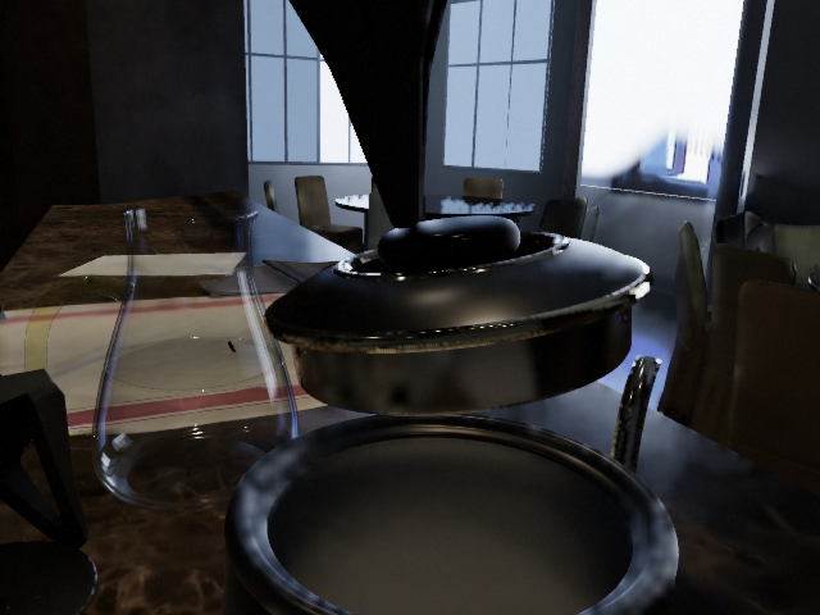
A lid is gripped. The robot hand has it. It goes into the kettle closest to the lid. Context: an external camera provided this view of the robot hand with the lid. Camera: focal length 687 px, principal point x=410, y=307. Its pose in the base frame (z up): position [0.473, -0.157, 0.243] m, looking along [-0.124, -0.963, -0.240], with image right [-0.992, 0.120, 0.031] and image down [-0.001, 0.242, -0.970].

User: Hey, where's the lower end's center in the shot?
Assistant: x=460, y=353
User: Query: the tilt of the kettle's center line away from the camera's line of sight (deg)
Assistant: 61°
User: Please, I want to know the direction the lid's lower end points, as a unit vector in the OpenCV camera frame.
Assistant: [0.13, 0.97, 0.22]
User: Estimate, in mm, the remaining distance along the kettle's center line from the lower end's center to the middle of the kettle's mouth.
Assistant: 28.0 mm
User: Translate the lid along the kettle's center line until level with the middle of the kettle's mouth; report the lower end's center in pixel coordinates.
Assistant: x=454, y=472
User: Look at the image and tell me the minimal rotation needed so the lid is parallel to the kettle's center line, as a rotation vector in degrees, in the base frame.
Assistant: [-2, -9, 0]
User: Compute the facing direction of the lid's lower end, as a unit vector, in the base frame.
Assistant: [-0.15, 0.04, -0.99]
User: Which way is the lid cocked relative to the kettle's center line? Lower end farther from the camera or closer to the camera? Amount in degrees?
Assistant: 0°
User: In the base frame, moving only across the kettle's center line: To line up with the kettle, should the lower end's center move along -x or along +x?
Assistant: +x
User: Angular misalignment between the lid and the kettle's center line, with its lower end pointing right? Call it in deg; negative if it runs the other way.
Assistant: 9
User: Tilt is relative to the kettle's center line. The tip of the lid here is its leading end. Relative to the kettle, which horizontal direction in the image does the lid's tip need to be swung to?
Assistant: Left
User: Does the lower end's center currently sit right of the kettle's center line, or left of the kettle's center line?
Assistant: Right
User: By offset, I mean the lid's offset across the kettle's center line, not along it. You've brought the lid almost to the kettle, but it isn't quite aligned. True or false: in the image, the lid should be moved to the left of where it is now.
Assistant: True
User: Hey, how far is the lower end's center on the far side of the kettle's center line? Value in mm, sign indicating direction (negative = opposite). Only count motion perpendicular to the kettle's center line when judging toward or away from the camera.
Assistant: 9.2
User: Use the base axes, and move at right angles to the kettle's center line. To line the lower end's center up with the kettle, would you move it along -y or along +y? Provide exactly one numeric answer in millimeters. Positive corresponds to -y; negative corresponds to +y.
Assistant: -8.8
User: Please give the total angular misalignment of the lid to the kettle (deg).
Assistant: 9°
